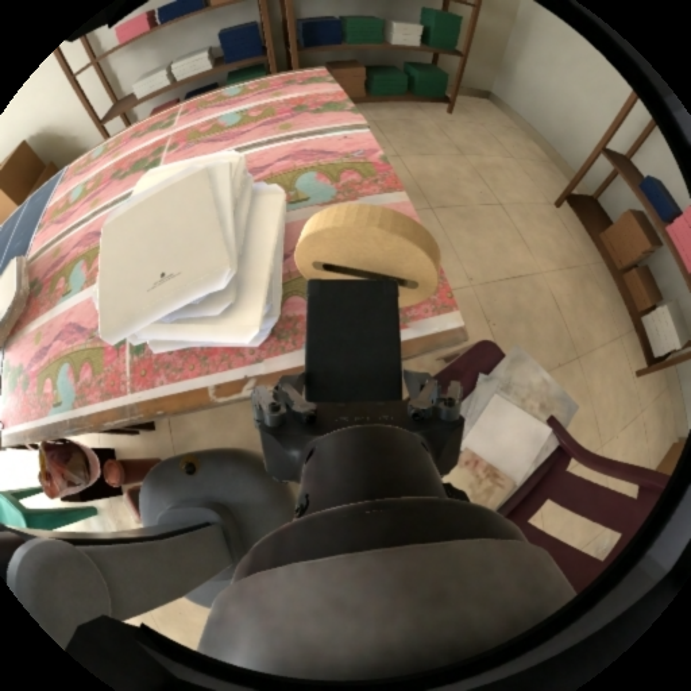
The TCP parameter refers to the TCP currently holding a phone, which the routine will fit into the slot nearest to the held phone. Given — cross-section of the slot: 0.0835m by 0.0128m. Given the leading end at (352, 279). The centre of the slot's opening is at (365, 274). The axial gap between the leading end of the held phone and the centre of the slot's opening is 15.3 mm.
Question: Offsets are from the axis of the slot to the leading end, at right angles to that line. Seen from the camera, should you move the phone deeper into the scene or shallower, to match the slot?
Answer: Deeper

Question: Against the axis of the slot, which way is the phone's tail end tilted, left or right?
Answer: Right

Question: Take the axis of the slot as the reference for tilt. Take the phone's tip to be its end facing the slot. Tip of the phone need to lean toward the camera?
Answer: No

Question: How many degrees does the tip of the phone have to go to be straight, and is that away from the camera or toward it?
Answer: 3°, away from the camera

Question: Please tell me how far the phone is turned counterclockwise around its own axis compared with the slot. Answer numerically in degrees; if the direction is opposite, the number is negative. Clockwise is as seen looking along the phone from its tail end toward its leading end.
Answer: -1

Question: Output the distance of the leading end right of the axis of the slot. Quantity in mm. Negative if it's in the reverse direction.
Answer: -10.2

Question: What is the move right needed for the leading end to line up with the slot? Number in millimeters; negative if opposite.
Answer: 10.2

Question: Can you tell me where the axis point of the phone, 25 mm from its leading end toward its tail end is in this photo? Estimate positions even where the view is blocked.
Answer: (352, 305)

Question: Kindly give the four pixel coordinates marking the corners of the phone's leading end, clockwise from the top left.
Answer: (307, 277), (397, 278), (395, 281), (308, 281)

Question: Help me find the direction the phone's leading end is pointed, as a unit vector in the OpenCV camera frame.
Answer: [-0.01, -0.98, 0.22]

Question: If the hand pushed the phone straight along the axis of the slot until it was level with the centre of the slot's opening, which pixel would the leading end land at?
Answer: (356, 265)

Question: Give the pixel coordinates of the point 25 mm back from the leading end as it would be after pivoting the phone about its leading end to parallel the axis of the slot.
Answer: (346, 304)
